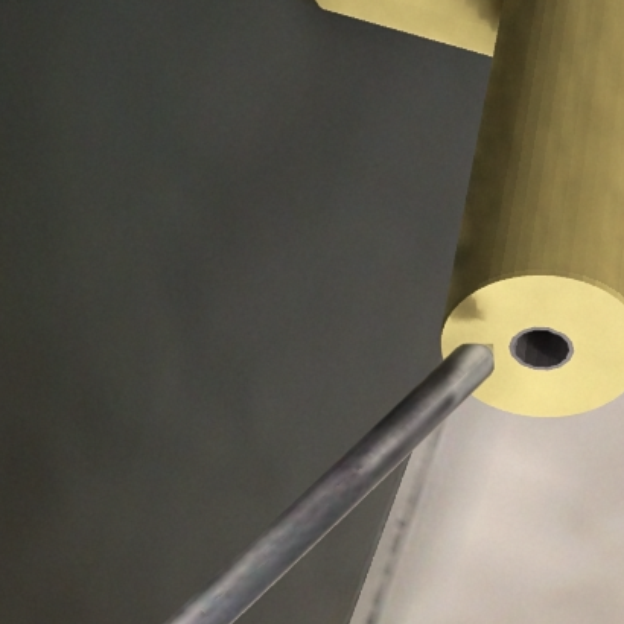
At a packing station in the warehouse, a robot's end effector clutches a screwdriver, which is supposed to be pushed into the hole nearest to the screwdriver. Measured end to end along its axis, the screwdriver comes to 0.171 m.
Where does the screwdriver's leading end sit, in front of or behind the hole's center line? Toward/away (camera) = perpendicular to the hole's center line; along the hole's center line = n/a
In front
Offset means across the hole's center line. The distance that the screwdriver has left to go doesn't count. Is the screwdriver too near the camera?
Yes
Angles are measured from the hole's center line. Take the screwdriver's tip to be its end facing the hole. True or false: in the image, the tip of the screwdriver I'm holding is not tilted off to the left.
True
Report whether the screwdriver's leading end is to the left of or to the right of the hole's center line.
Left
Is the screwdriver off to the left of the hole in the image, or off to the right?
It's off to the left.
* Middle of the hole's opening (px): (541, 348)
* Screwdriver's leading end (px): (492, 343)
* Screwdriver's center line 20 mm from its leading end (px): (367, 465)
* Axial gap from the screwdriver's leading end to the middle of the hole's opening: 2.3 mm
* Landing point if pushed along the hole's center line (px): (495, 325)
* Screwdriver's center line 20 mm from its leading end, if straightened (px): (466, 505)
